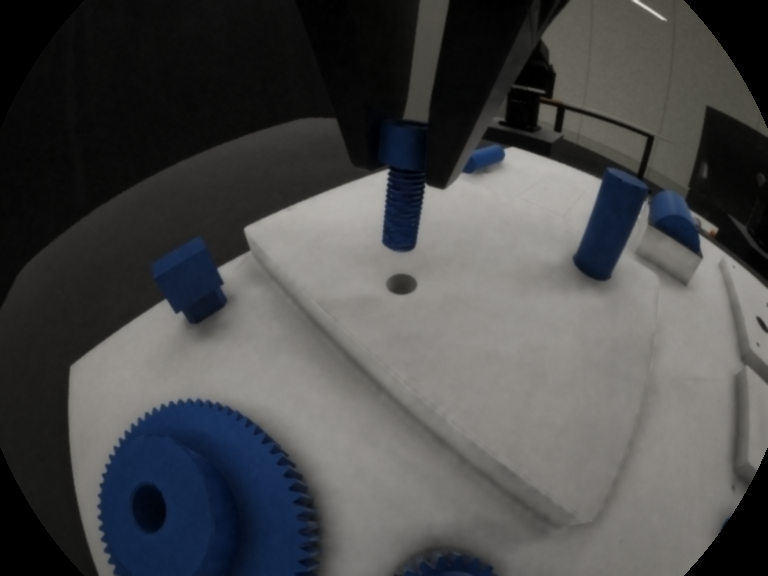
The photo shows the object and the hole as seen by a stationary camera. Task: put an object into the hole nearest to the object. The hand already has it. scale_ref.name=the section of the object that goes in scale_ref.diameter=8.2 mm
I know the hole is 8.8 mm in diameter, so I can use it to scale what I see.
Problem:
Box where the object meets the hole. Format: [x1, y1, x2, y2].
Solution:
[230, 70, 540, 380]
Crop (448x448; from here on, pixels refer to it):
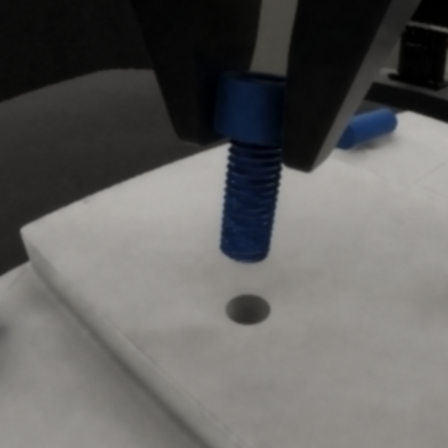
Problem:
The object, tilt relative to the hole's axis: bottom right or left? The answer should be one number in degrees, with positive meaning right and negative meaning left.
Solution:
-6
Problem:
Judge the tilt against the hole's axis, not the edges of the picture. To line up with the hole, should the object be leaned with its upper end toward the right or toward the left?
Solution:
Its upper end should be leaned toward the left.
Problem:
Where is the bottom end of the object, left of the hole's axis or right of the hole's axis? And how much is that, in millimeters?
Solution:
left, 0.6 mm
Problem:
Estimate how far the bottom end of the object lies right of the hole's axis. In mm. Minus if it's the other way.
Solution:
-0.6
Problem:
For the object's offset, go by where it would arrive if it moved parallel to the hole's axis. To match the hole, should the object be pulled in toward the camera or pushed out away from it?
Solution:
Pushed out
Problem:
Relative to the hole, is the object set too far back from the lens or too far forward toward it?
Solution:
Too far forward toward the lens, 4.8 mm.
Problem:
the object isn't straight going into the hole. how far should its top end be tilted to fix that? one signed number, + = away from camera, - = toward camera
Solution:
-2°
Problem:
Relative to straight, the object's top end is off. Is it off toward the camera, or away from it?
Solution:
away
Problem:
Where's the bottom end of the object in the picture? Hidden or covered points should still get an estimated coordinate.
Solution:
(244, 250)
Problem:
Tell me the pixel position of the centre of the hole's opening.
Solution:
(247, 308)
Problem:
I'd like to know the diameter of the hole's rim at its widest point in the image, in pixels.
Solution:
44 px
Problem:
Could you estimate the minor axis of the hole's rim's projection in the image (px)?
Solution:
29 px
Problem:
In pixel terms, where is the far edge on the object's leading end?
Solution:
(244, 238)
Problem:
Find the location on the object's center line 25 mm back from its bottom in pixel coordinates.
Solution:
(261, 100)
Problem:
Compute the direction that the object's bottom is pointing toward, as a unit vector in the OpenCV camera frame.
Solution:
[-0.07, 0.76, 0.65]
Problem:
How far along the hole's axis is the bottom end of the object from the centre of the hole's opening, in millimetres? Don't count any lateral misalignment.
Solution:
17.2 mm
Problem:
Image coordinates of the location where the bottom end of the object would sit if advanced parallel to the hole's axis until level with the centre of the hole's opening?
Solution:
(244, 325)
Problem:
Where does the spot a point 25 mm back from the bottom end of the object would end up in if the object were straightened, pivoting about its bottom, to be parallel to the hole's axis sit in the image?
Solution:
(242, 101)
